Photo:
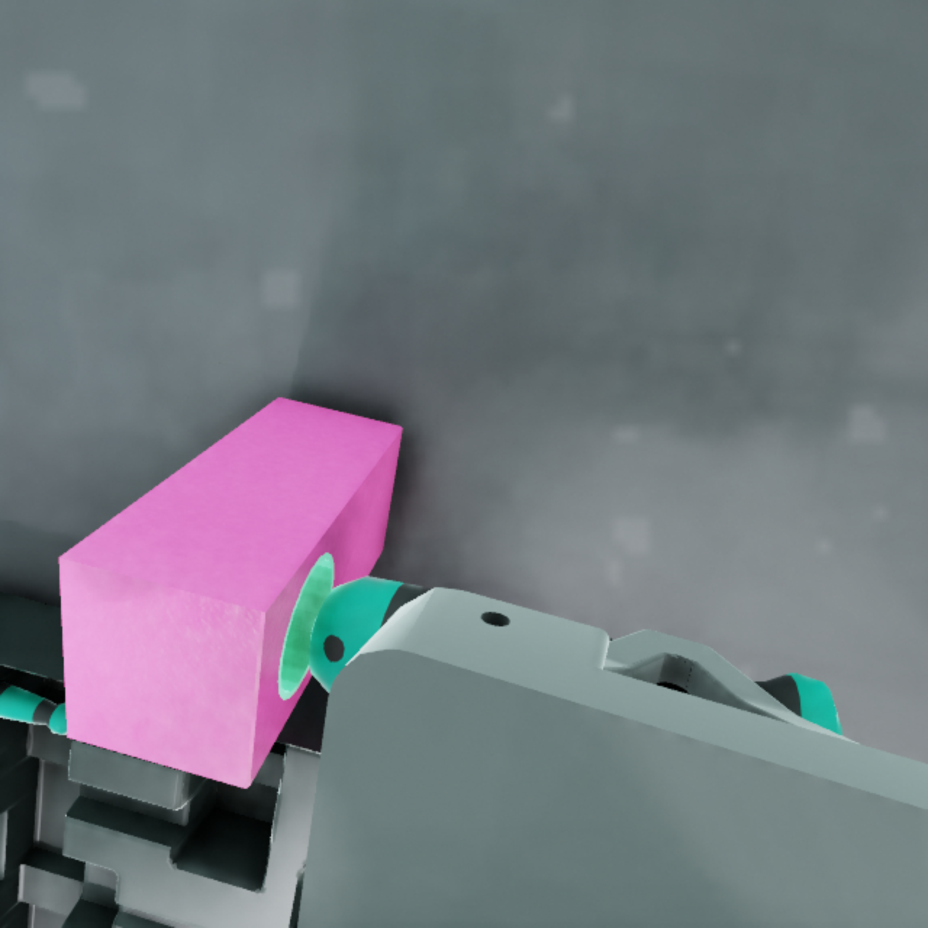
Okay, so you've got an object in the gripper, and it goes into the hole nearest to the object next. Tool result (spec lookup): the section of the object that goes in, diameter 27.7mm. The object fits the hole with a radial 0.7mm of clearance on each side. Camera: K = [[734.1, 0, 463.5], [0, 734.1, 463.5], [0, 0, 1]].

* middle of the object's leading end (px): (319, 628)
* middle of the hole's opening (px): (308, 624)
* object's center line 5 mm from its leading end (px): (340, 633)
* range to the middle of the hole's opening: 16.7 cm
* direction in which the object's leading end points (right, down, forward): [-0.97, -0.19, 0.18]
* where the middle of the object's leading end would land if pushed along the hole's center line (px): (310, 626)

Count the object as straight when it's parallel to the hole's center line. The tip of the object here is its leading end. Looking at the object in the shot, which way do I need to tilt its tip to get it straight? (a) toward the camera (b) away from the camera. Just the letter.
a

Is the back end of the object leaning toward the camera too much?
Yes

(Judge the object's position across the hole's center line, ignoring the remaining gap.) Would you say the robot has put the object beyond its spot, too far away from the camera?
Yes

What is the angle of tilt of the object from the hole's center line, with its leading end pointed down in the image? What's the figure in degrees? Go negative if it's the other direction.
+0.8
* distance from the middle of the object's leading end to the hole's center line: 0.003 m
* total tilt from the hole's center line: 5.9 degrees
